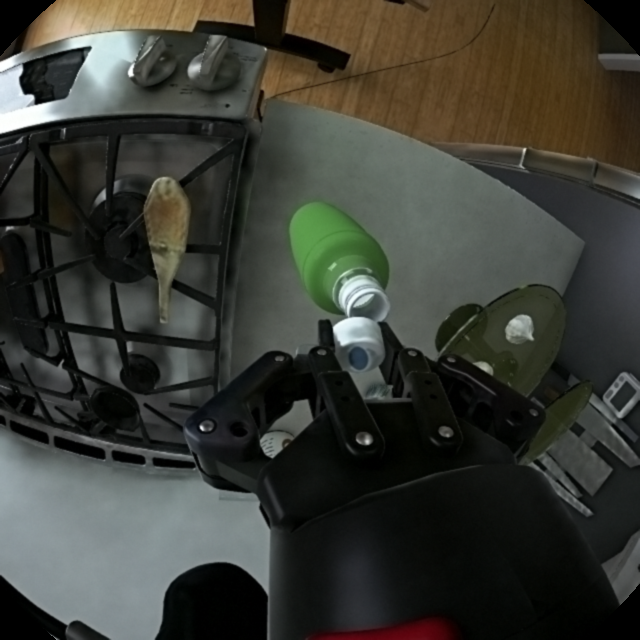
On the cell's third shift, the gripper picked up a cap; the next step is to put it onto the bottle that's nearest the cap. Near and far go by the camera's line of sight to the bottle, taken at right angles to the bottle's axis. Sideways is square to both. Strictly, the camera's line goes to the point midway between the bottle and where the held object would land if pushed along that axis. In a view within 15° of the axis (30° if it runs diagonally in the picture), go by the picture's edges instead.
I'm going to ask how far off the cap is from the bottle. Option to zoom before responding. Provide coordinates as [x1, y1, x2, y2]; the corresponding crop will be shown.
[280, 250, 420, 390]
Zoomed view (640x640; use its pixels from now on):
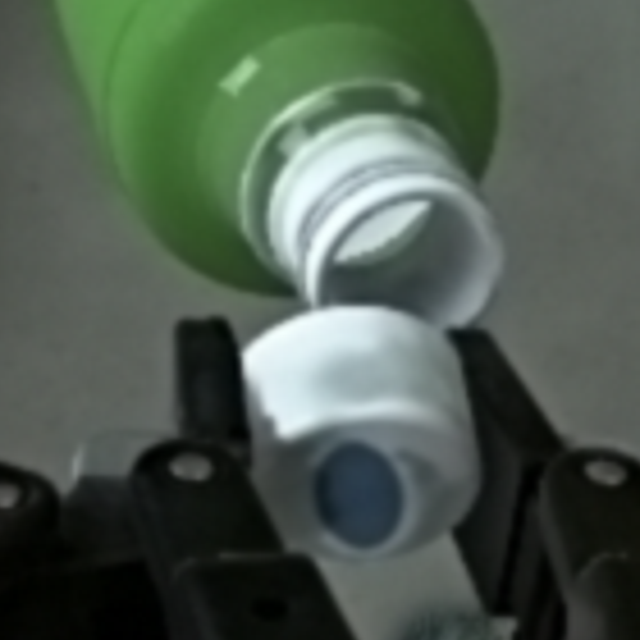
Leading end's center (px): [343, 392]
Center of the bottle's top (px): [412, 279]
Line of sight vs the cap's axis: 48°
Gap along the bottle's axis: 6.6 mm
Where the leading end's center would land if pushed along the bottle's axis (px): [330, 363]
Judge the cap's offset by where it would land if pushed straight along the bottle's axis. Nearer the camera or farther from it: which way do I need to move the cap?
Nearer the camera.
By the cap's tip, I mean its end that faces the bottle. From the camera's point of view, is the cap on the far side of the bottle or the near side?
The far side
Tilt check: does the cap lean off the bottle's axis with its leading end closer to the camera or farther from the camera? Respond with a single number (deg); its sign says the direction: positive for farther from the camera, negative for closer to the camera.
-7
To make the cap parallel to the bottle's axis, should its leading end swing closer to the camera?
No
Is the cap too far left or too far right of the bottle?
left
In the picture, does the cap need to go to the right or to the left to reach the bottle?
It needs to go to the right.
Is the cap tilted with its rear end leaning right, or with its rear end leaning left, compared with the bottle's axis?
Left
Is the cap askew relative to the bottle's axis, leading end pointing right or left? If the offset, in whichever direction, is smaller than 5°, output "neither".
Right
